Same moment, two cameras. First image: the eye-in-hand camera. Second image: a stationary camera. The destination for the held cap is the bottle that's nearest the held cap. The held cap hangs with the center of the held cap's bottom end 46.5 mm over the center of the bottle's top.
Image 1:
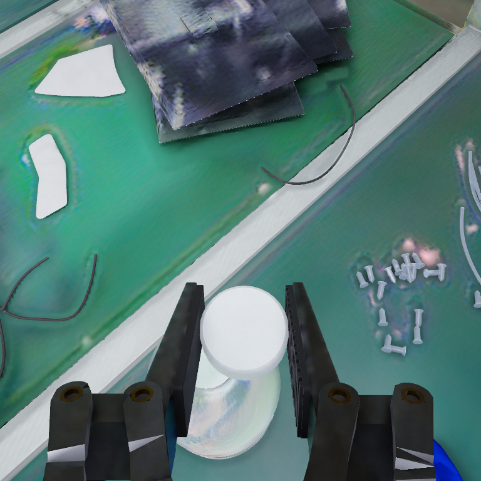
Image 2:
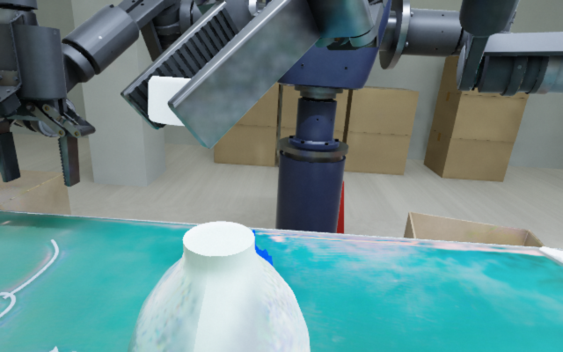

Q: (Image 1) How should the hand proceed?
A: Tilt the held cap's top 3° toward the top of the picture, pivoting on its bottom. Move the held cap 21.0 mm to the left and 1.0 mm toward the top of the picture. Then guide it straight on.
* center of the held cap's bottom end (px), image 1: (244, 336)
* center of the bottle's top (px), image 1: (207, 358)
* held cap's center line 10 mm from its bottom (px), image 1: (244, 331)
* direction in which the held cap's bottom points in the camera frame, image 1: [0.02, 0.41, 0.91]
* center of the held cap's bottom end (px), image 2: (193, 120)
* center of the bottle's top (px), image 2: (219, 237)
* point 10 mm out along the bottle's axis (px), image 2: (219, 215)
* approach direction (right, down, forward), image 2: [-0.06, 0.95, 0.31]
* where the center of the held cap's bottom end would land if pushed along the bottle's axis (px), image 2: (196, 219)
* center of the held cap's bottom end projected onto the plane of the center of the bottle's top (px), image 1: (247, 360)
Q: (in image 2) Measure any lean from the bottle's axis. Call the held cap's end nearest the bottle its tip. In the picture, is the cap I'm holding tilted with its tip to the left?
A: Yes
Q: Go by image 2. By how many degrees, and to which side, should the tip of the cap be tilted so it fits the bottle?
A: 2° to the right
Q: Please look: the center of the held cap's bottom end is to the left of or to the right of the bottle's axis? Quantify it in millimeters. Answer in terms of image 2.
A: 10.2 mm left
